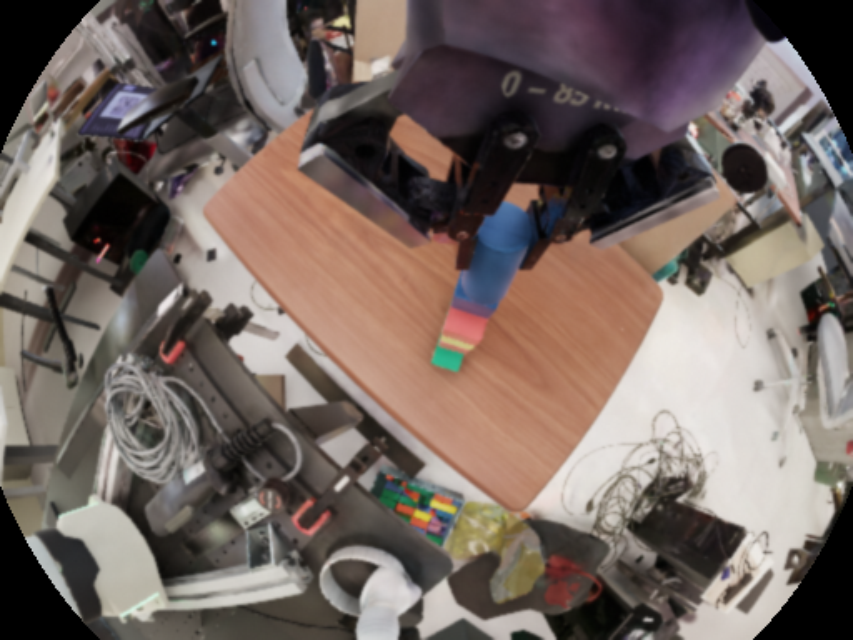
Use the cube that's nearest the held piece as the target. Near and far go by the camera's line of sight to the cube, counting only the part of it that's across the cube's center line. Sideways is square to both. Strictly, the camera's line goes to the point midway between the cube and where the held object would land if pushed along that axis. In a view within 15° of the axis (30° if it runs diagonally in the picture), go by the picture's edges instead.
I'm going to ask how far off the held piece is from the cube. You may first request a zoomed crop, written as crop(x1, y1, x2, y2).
crop(420, 190, 590, 360)
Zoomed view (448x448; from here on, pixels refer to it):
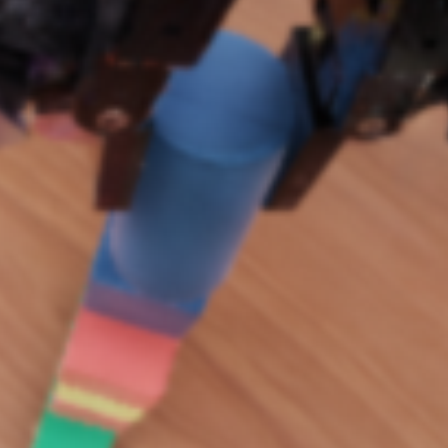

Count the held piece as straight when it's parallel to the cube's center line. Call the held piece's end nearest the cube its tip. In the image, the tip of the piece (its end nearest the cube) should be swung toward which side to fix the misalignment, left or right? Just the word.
left

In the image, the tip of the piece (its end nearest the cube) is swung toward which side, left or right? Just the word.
right

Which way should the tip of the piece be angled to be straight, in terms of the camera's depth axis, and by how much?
Away from the camera, 6°

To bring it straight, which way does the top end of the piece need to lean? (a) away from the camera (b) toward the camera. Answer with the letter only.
b

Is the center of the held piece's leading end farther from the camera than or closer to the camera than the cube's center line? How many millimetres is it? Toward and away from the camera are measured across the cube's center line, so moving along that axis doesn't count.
closer, 3.1 mm

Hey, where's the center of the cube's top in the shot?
[163, 241]

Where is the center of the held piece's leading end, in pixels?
[172, 246]

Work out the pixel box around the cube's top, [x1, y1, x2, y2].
[87, 171, 233, 315]

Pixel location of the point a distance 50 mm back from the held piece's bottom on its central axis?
[209, 125]

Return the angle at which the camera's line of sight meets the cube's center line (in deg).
22°

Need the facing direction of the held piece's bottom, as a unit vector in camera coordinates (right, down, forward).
[0.03, 0.34, 0.94]

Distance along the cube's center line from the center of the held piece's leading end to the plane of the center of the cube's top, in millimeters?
Hard to tell at this size: roughly 0 to 13 mm. A closer look would settle it.

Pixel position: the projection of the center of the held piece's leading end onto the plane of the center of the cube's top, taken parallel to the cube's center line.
[167, 256]
